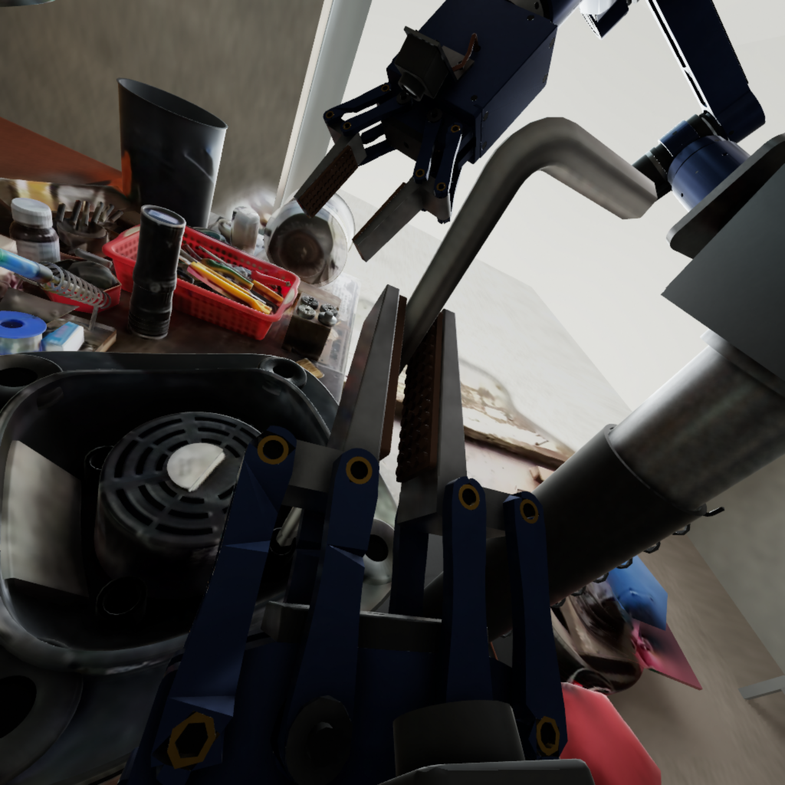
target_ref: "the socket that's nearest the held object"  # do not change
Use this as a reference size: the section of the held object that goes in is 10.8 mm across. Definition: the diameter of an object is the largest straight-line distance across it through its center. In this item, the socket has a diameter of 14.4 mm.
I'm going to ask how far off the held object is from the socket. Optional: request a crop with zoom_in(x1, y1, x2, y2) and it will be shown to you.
zoom_in(240, 500, 340, 600)
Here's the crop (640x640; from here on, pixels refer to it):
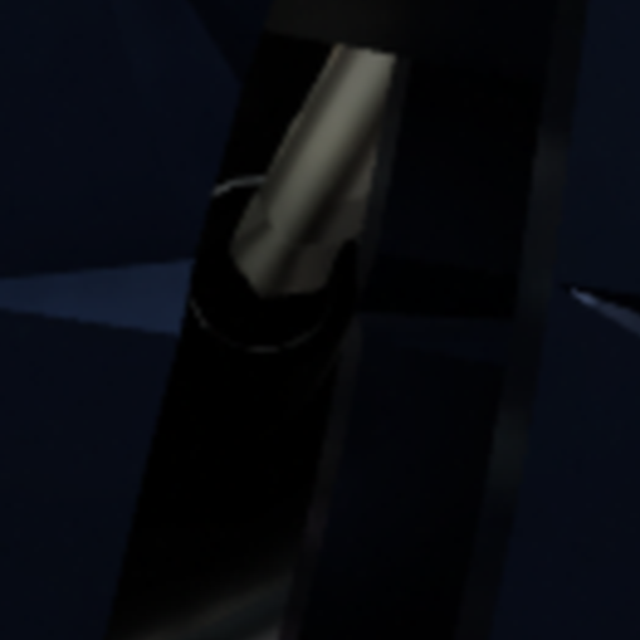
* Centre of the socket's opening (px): x=266, y=270
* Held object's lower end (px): x=276, y=259
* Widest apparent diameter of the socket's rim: 158 px
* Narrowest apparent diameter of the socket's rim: 148 px
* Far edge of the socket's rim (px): x=300, y=205
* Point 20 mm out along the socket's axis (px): x=322, y=164
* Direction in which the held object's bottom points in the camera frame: [-0.43, 0.66, 0.62]
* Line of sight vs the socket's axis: 30 deg
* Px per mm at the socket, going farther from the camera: 9.9
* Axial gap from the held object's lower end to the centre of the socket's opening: 0.3 cm
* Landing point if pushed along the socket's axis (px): x=268, y=274

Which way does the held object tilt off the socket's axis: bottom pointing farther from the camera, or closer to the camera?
Farther

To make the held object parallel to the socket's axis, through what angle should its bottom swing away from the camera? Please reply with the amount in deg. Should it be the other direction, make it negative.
-5

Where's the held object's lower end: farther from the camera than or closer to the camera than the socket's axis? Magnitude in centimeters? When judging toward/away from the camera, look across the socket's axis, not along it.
0.0 cm
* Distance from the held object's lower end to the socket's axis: 0.0 cm
